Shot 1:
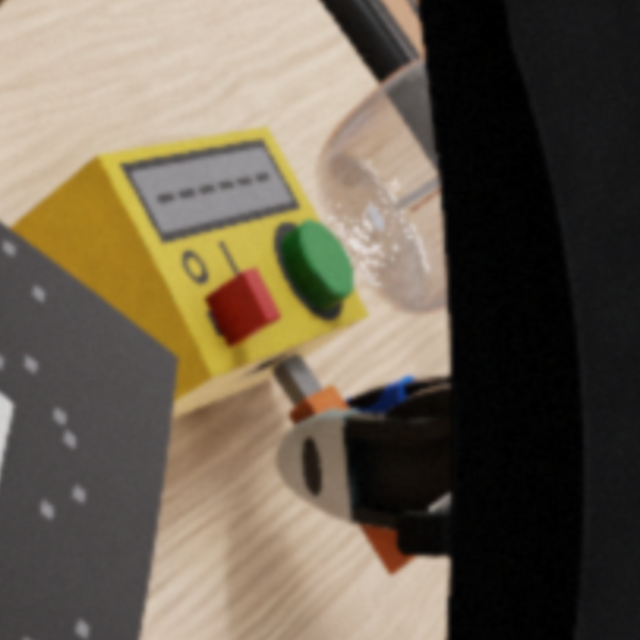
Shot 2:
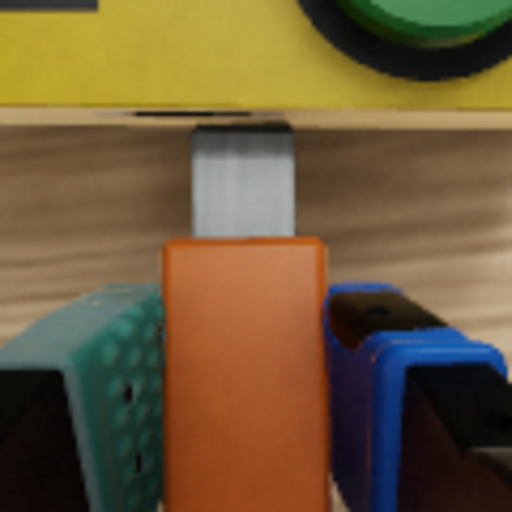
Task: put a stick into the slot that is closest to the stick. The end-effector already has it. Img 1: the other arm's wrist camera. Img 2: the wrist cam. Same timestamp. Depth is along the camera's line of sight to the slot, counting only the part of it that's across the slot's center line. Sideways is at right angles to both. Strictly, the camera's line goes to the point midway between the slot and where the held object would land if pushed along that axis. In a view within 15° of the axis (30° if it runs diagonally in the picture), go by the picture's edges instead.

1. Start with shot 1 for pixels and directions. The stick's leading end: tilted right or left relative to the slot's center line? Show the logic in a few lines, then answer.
Leading end at (284, 361)
50 mm back along its center line: (374, 498)
If it were straight, that would be at (353, 512)
The difference has a component of 25.2 px right
At about 3.21 px/mm, that's 25.2 / 3.21 = 7.9 mm
Its tail end leans asin(7.9 / 50) = 9° that way, so its leading end points left
Answer: Left
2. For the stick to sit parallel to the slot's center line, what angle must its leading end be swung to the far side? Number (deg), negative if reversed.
-4
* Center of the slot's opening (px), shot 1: (265, 365)
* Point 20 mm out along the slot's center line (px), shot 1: (294, 425)
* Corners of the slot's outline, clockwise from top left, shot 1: (245, 375), (263, 364), (285, 355), (267, 366)
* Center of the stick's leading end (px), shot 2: (244, 125)
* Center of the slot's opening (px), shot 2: (189, 114)
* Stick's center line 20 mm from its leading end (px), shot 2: (246, 289)
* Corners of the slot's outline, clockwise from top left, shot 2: (124, 112), (245, 113), (248, 116), (135, 116)
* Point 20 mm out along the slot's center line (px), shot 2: (190, 274)
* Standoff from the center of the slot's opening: 1.4 mm
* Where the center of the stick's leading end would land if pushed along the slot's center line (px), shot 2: (244, 113)
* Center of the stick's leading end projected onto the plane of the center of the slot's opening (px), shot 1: (282, 357)
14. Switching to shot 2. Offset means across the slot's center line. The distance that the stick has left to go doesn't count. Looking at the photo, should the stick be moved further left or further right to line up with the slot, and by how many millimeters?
Further left, 6.8 mm
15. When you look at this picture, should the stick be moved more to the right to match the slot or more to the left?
left
